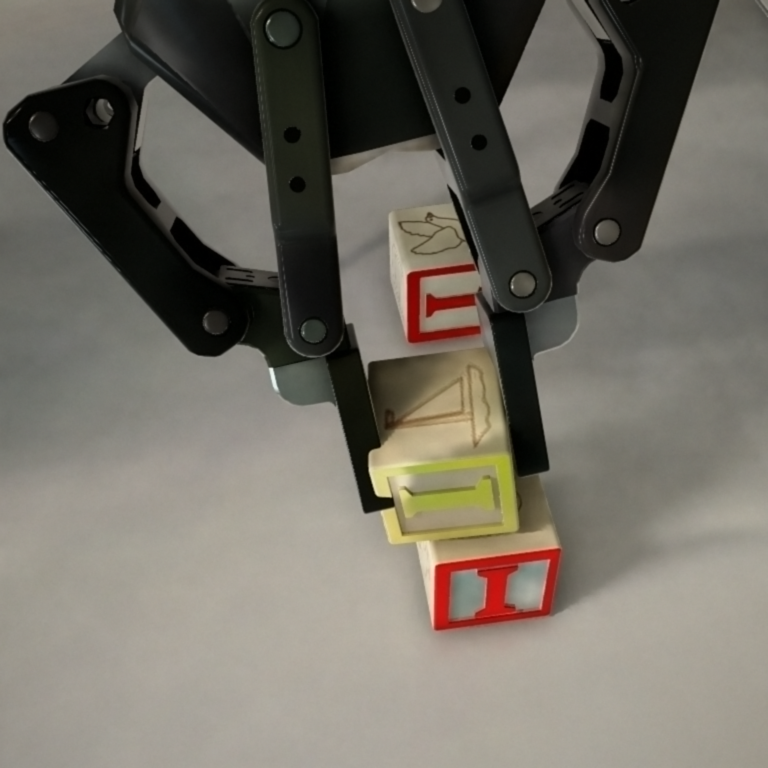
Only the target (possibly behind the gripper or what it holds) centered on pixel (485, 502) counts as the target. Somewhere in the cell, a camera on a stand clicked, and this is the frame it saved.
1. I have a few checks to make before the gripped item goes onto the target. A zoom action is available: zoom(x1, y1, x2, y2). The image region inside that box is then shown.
zoom(250, 300, 620, 670)
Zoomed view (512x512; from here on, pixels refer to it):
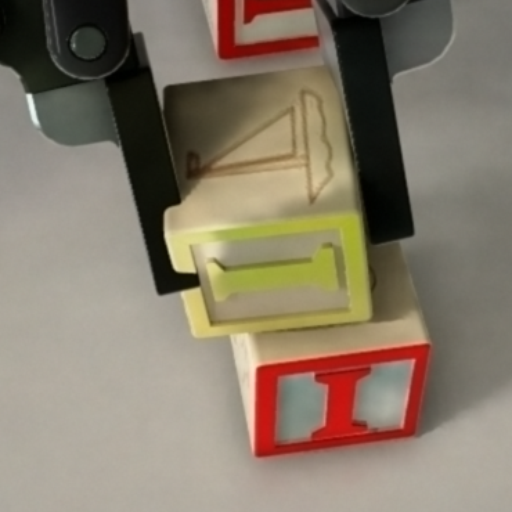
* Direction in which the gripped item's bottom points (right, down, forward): [0.16, 0.66, 0.74]

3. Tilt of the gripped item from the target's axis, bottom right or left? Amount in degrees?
Right, 7°

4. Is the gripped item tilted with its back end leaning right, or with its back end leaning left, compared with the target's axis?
Left
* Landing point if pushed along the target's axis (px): (276, 262)

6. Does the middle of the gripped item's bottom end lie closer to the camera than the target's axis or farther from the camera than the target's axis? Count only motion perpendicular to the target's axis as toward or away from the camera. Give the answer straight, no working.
Farther

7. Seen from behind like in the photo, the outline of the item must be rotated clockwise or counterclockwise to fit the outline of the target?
counterclockwise

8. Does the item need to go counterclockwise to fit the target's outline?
Yes
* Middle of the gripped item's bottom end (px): (276, 254)
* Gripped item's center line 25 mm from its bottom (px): (259, 162)
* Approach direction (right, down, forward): [0.03, 0.69, 0.73]

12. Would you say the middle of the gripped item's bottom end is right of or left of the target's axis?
Left

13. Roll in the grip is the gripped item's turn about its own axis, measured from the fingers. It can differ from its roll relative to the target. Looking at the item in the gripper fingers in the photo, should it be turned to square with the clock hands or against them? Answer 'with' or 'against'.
against
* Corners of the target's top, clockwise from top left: (224, 221), (389, 200), (434, 344), (254, 368)
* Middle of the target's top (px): (325, 280)

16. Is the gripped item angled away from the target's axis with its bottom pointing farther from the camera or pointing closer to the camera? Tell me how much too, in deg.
Farther, 2°

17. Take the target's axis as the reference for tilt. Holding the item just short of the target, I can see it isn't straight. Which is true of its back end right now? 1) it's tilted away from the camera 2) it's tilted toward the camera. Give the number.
2
